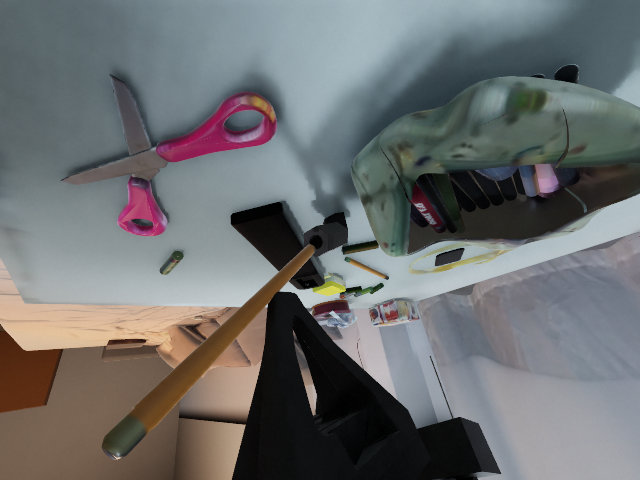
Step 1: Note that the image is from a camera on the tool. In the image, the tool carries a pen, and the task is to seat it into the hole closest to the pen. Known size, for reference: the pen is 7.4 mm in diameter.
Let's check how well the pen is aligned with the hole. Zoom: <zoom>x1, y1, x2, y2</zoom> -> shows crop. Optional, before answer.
<zoom>270, 200, 370, 300</zoom>
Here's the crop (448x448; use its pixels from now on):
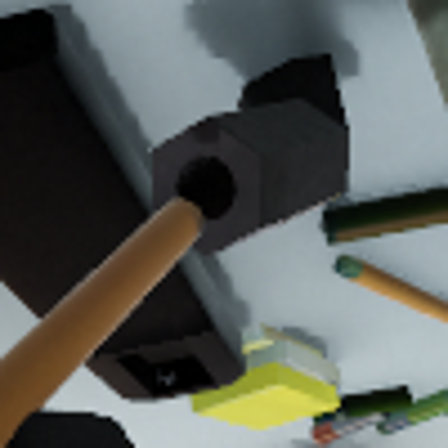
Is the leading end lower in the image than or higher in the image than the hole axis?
Lower
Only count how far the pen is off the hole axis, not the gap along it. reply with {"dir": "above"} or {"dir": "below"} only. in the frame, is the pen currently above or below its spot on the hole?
{"dir": "below"}
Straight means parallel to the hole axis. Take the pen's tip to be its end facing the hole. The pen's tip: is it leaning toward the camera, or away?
away
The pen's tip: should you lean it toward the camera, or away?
toward
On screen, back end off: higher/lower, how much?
Lower, 12°
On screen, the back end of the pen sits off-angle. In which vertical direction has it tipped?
Down
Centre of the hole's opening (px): x=205, y=187
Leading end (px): x=184, y=218
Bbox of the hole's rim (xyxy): [176, 154, 236, 221]
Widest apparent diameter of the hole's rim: 67 px
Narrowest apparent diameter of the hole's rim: 58 px
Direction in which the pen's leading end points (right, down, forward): [0.30, -0.30, 0.91]
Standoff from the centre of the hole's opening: 10.6 mm
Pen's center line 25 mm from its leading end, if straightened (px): x=100, y=247
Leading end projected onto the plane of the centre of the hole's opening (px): x=214, y=207
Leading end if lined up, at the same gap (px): x=175, y=197
